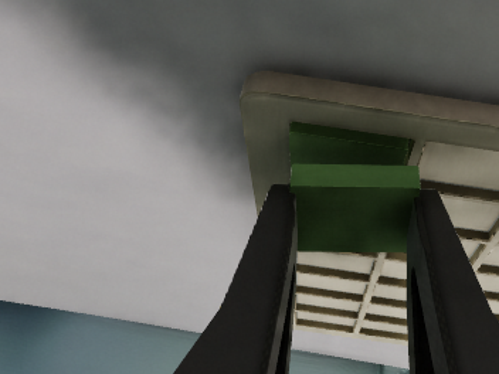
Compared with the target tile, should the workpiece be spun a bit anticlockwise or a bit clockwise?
clockwise

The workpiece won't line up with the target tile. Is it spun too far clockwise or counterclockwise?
It's spun 3° too far counterclockwise.

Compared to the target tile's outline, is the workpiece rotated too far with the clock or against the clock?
against

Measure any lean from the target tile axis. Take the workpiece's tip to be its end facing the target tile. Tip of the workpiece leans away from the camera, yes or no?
Yes

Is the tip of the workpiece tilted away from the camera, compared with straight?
Yes

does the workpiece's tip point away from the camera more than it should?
yes

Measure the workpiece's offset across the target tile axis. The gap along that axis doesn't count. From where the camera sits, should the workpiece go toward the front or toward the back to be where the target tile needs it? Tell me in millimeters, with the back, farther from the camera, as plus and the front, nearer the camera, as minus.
+5.3 mm

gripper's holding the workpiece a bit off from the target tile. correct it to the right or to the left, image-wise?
to the left

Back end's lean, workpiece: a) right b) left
a

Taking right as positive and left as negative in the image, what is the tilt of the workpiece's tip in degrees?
-7°
